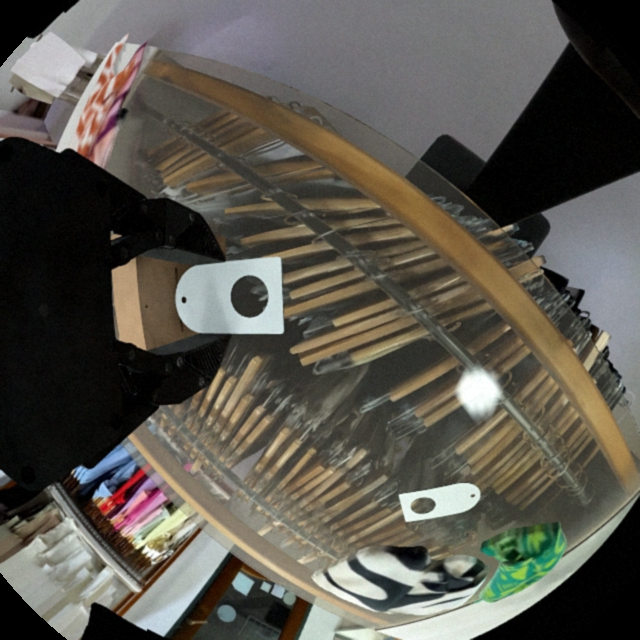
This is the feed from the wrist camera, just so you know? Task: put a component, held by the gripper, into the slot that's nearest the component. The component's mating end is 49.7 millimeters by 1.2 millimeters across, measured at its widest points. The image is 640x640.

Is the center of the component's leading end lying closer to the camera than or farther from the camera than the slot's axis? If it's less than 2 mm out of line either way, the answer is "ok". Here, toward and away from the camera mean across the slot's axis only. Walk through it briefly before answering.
Leading end at [176, 300], slot at [178, 300]
Gap along the axis ≈ 1.5 mm
Pushed straight in, it lands at [174, 300]
Its miss has a component of 4.0 px closer to the camera
Scale that way ≈ 0.88 px/mm
Offset = 4.0 / 0.88 = 4.5 mm
=> Closer
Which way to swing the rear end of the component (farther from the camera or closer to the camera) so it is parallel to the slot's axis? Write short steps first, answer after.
Leading end at [176, 300]
50 mm back along its center line: [230, 297]
If it were straight, that would be at [226, 296]
The difference has a component of 3.7 px farther from the camera
At about 0.83 px/mm, that's 3.7 / 0.83 = 4.5 mm
Its rear end leans asin(4.5 / 50) = 5° that way, so its leading end points closer to the camera
=> Closer
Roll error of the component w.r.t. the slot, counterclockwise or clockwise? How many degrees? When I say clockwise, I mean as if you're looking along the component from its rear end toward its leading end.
4° clockwise
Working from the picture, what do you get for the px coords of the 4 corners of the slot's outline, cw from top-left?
[174, 268], [177, 268], [183, 332], [181, 332]
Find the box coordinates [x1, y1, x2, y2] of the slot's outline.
[174, 268, 183, 332]
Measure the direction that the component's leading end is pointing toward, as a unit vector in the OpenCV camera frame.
[-0.98, 0.01, 0.20]
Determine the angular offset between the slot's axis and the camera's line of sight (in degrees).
45
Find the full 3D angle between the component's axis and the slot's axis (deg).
5
